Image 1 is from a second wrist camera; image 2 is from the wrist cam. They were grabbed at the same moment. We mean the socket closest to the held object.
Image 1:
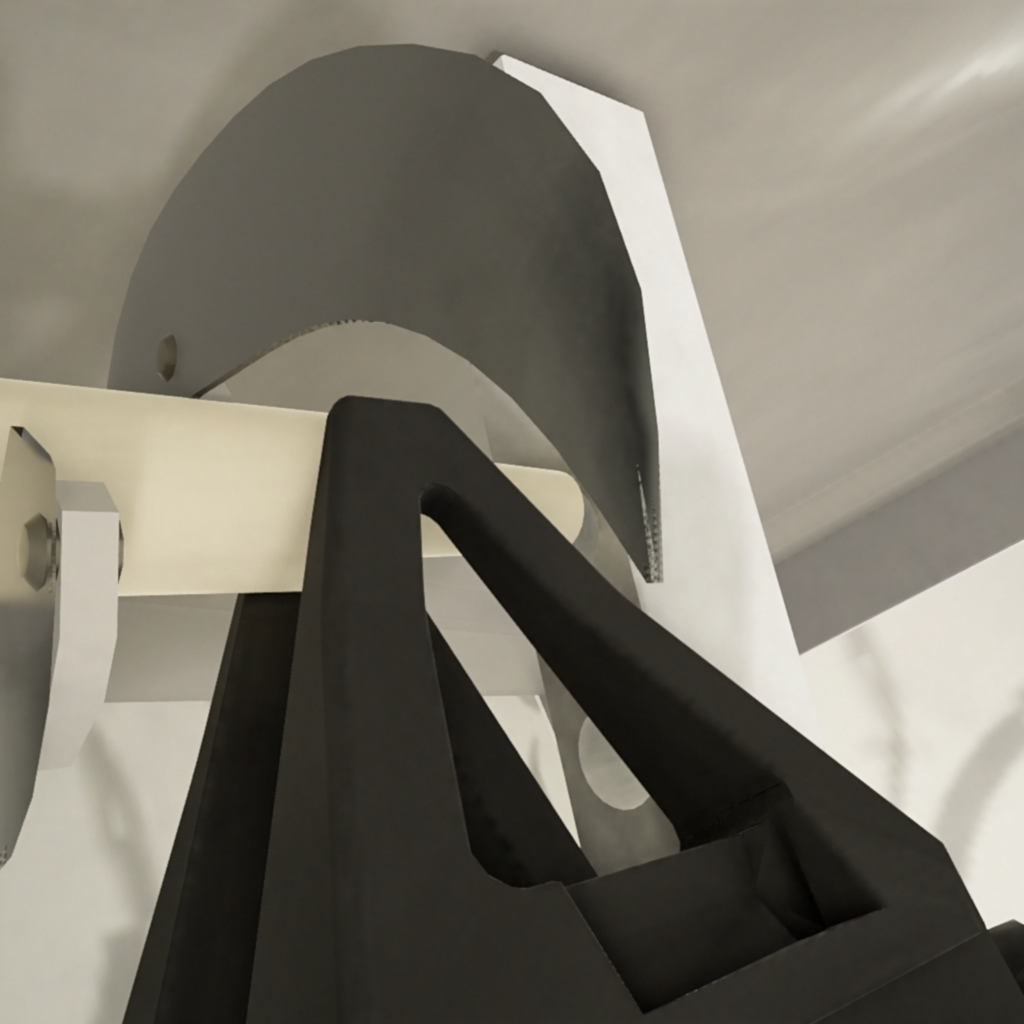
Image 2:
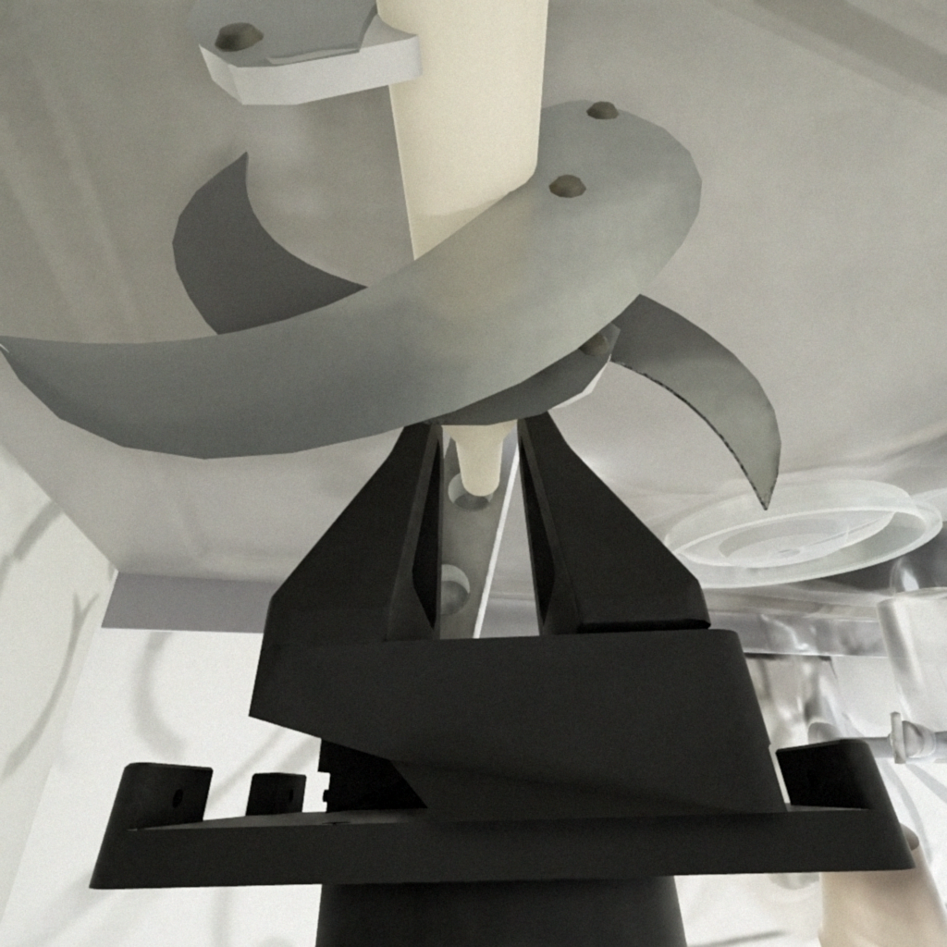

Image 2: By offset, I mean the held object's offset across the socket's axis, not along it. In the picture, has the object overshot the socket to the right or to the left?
It has overshot to the right.

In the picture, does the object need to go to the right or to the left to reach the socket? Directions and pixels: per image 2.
It needs to go to the left.

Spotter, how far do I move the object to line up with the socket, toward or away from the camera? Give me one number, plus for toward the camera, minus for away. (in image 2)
+2.2 mm

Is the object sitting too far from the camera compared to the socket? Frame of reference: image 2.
Yes

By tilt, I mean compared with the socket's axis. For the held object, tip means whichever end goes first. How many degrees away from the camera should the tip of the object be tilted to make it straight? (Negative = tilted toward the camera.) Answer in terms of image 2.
4°

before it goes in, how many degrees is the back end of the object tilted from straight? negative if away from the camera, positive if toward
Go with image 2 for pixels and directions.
-4°

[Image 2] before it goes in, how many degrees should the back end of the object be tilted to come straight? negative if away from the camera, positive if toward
+4°
